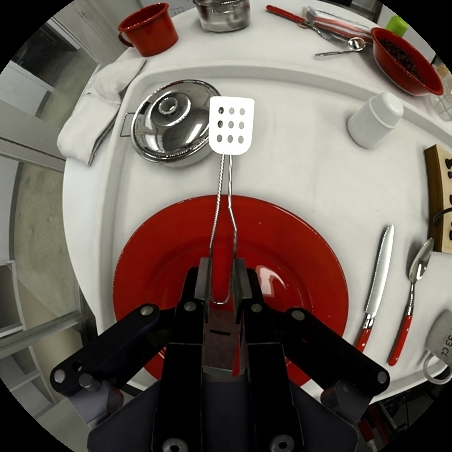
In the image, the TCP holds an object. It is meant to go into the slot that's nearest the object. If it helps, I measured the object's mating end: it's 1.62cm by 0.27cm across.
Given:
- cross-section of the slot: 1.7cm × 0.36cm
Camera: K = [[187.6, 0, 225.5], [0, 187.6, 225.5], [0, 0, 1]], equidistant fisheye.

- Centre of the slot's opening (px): [220, 332]
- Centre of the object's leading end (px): [219, 304]
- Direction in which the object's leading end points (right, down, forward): [-0.07, 0.96, 0.26]
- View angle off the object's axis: 51°
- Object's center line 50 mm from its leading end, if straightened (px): [224, 241]
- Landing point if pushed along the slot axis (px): [217, 325]

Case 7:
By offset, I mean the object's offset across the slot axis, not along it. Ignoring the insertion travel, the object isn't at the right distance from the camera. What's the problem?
It's too far from the camera.

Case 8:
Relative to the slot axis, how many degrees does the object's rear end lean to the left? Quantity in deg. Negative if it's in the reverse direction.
0

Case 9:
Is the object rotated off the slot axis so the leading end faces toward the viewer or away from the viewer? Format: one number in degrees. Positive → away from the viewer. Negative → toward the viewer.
-1
